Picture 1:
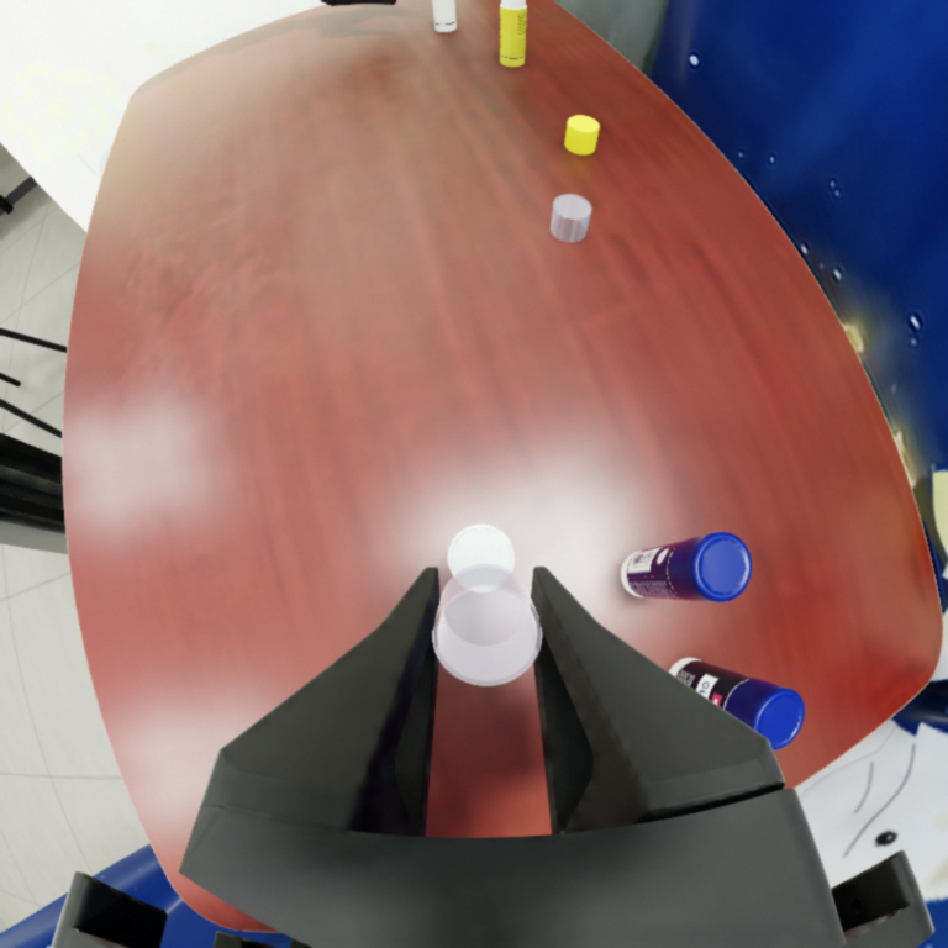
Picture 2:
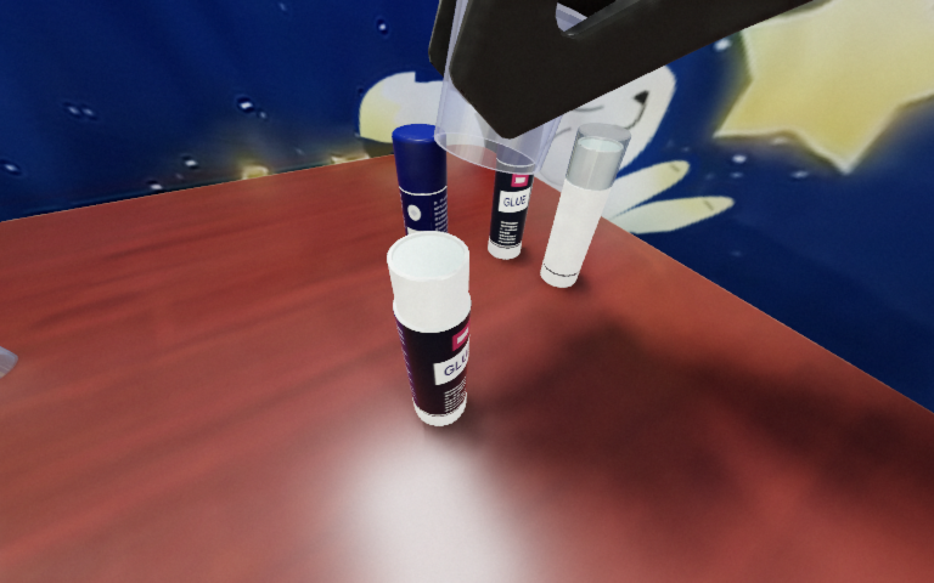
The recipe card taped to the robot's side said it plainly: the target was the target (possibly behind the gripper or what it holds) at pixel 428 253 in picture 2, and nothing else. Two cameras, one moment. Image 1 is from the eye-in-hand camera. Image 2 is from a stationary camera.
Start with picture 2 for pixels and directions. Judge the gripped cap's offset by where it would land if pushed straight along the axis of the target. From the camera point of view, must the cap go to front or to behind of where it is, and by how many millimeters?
To front, 4.5 mm

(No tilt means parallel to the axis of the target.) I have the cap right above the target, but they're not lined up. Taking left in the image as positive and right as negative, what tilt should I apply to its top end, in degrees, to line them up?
13°

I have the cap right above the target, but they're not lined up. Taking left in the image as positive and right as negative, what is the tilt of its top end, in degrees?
-13°

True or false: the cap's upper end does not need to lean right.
true

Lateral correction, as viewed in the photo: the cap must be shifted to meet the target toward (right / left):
Left

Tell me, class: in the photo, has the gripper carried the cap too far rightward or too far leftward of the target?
It has carried it too far rightward.

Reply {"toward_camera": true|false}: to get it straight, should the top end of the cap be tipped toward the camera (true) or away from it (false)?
{"toward_camera": true}
